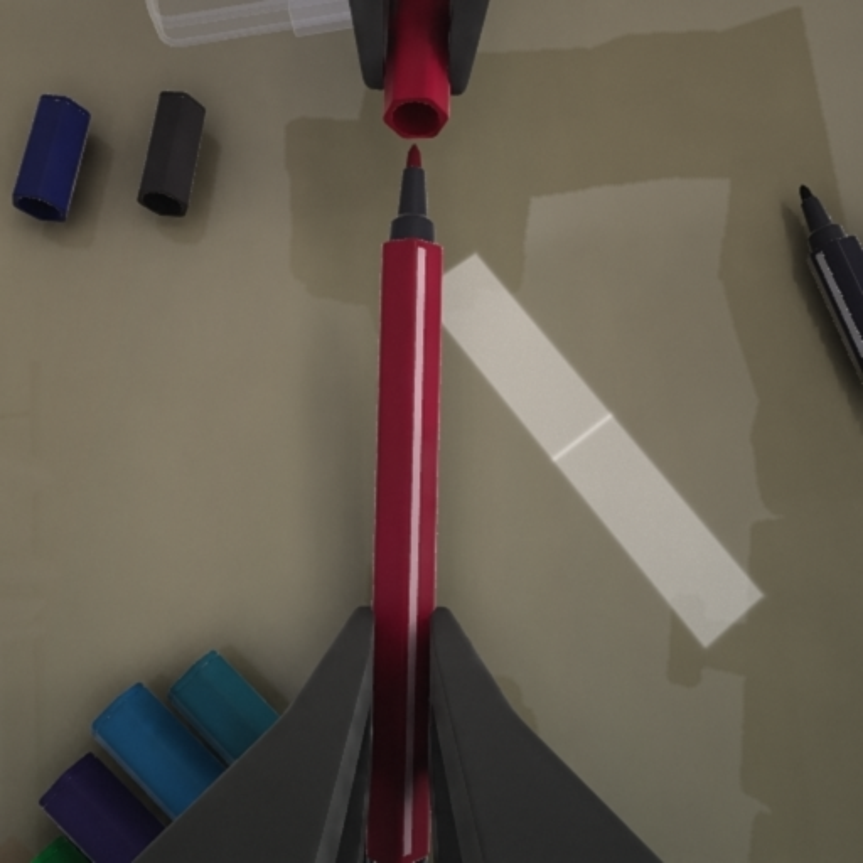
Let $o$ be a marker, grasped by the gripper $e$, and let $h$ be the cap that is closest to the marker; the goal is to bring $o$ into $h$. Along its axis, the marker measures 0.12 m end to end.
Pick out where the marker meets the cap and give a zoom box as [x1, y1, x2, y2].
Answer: [210, 40, 590, 420]
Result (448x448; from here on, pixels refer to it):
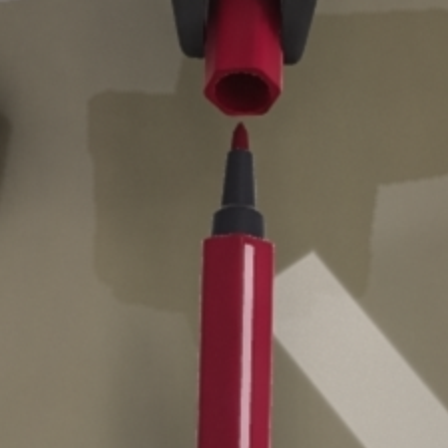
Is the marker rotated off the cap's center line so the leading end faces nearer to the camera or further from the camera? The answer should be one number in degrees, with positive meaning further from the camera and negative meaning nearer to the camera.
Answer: -10.9
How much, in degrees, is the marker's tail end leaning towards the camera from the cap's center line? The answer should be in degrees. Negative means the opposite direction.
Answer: -10.9
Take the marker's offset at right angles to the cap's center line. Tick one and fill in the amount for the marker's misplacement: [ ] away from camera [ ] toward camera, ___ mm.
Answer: Toward camera, 3.9 mm
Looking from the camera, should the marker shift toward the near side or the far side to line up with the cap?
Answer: Far side
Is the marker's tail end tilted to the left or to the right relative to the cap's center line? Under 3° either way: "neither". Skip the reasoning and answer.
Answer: neither
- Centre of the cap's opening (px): (242, 93)
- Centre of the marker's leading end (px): (240, 122)
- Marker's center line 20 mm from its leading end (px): (237, 263)
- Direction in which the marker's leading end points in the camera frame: [0.02, -1.00, 0.03]
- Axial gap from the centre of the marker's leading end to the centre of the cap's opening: 7.7 mm
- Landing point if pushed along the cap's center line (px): (242, 74)
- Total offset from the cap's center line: 3.9 mm
